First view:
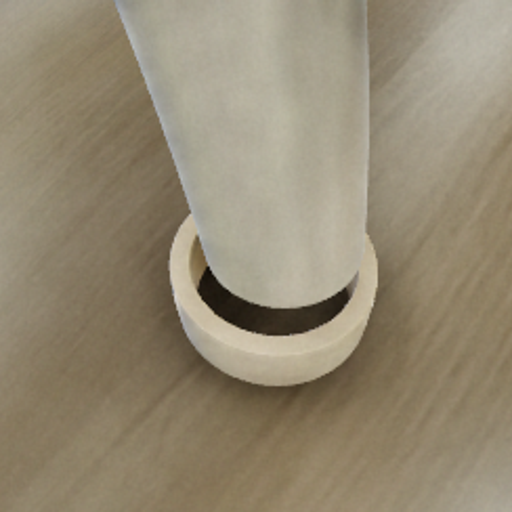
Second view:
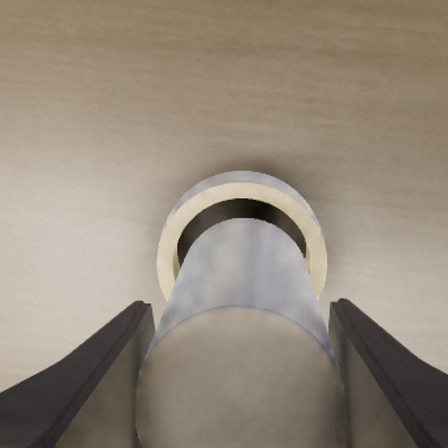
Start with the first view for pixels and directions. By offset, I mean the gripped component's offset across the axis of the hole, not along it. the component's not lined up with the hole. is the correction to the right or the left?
to the left
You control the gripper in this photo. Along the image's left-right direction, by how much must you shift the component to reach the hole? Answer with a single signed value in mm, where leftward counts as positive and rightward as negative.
+1.8 mm
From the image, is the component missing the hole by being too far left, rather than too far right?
No
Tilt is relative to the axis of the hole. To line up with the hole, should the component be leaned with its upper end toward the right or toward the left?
Its upper end should be leaned toward the right.
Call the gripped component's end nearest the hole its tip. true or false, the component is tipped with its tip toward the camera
true
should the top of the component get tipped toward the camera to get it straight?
yes
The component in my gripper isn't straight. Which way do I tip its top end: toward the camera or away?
Toward the camera.
